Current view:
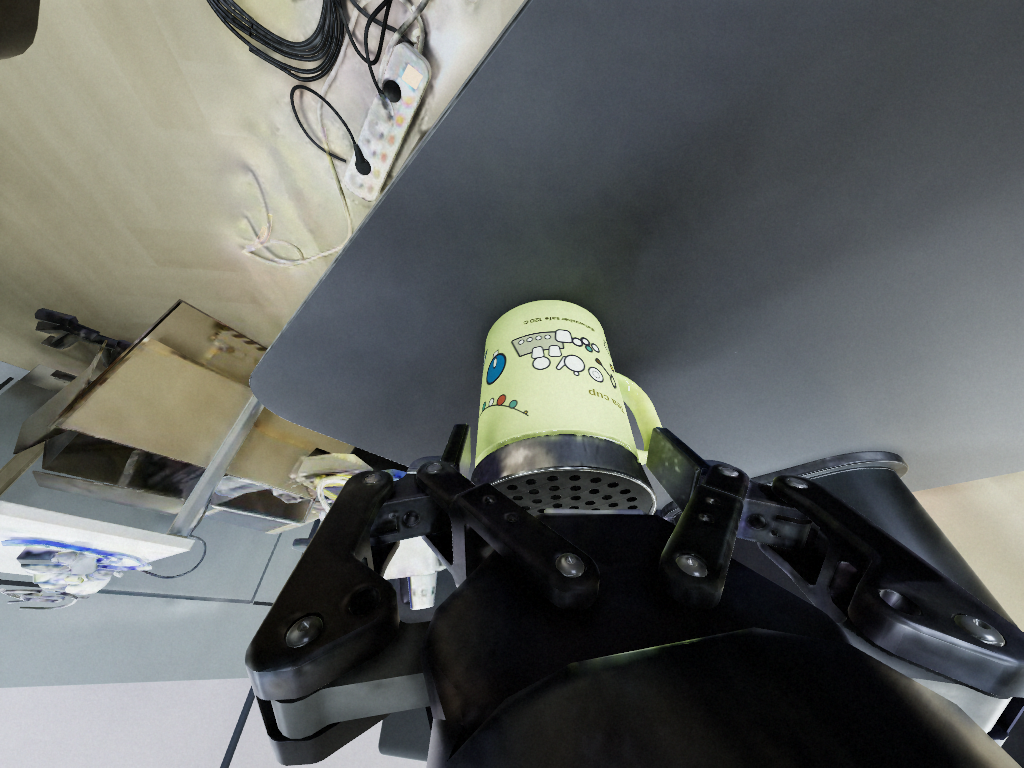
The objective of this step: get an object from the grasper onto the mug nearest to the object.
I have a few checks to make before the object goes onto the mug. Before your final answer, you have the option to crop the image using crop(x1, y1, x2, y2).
crop(400, 270, 710, 580)
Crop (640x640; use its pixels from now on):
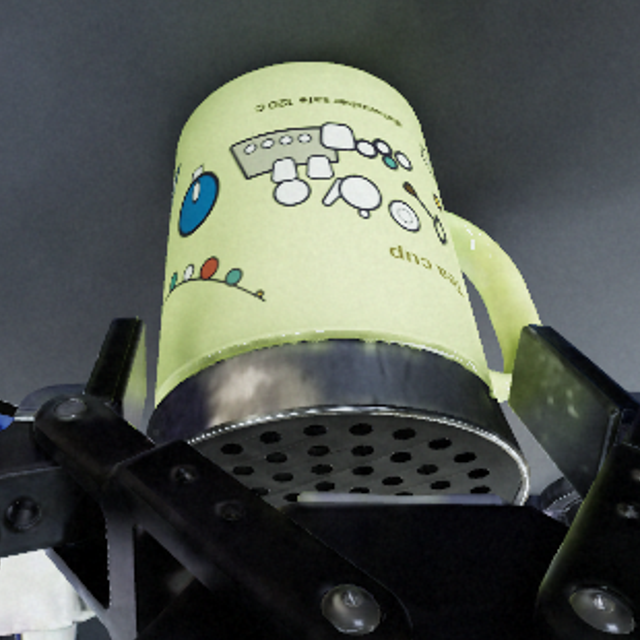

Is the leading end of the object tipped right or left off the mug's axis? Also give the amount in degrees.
1.0 degrees left

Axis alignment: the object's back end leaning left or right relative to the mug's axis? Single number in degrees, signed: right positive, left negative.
+1.0

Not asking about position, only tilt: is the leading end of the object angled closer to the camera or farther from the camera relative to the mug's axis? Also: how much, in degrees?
4.5 degrees farther

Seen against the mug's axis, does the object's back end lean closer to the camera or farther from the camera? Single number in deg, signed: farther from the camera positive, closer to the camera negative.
-4.5

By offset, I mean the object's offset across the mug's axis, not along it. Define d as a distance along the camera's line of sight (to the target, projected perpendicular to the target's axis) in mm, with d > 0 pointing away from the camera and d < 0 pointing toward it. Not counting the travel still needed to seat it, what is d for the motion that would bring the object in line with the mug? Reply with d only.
4

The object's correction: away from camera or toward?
Away from the camera.
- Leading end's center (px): (320, 436)
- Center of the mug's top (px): (322, 418)
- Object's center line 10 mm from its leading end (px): (324, 475)
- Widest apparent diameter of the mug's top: 340 px
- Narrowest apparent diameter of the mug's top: 146 px
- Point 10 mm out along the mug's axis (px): (325, 456)
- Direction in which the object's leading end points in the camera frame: [-0.01, -0.72, 0.70]
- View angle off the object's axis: 62.7 degrees
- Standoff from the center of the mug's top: 6 mm
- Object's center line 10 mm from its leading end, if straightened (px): (324, 476)
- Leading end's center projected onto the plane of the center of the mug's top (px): (318, 412)
